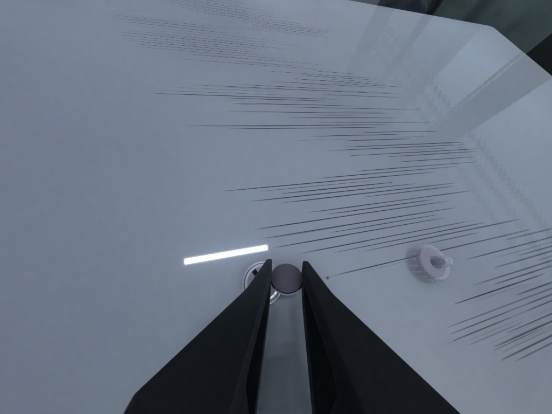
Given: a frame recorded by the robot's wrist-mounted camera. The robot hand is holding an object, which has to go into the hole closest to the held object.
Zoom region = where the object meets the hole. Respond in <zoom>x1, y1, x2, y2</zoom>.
<zoom>230, 220, 340, 330</zoom>
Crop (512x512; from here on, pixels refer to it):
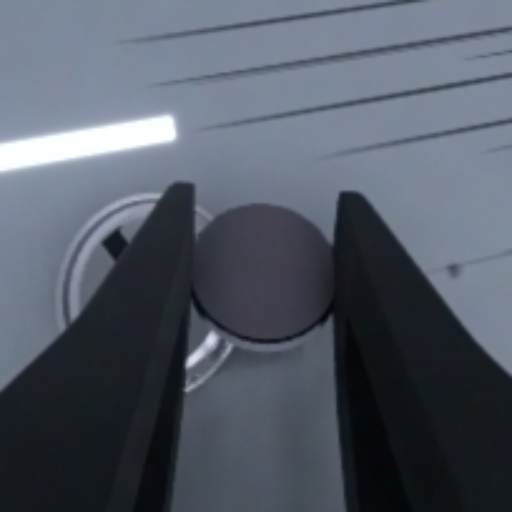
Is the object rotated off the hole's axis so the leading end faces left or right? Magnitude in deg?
Can't tell exactly from this view: probably between 13.0° left and 15.0° right. I'd look again from closer, or from another side.
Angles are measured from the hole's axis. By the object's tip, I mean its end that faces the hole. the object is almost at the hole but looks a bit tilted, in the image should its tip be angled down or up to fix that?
its tip should be angled up.
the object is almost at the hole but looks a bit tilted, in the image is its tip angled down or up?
its tip is angled down.
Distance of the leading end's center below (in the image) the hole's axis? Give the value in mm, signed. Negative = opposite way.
-1.7
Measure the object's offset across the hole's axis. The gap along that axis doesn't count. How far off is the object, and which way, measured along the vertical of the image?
1.7 mm toward the top
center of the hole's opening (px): (156, 292)
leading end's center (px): (262, 279)
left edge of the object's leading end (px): (187, 285)
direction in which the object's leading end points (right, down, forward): [-0.01, 0.81, 0.59]
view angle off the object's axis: 30.7°
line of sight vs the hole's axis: 6.0°
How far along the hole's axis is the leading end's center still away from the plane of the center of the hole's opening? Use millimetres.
Hard to tell when looking along the axis: probably 11 to 25 mm. A look from the side would settle it.
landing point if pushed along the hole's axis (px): (238, 279)
